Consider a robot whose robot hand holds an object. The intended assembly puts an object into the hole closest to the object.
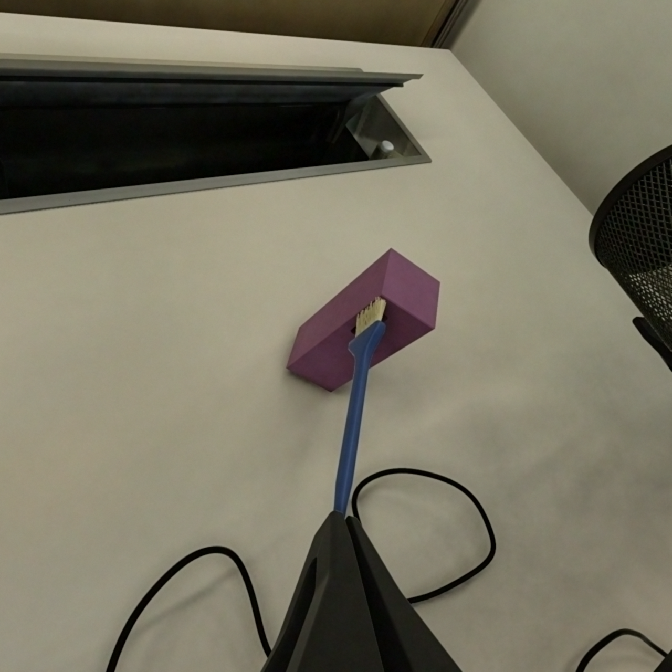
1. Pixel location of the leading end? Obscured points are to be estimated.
(370, 308)
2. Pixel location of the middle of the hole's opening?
(368, 324)
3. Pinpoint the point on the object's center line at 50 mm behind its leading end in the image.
(357, 393)
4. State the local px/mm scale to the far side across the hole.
1.3
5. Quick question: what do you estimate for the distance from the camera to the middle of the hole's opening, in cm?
24.0 cm
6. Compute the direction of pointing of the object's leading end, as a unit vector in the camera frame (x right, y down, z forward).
[0.16, -0.71, 0.69]
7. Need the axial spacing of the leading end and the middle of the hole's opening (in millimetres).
2.8 mm
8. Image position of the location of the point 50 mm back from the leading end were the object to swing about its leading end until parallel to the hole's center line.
(350, 400)
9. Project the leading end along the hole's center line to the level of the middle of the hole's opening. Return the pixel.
(371, 304)
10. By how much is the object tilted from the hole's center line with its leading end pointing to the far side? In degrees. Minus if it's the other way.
+7
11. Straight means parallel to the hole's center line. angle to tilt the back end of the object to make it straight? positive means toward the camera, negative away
-7°
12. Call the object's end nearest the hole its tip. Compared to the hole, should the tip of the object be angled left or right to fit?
Right.
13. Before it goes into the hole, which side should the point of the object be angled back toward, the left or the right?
It should be angled back toward the right.
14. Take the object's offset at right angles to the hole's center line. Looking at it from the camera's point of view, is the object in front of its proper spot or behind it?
front
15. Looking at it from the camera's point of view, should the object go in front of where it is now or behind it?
behind
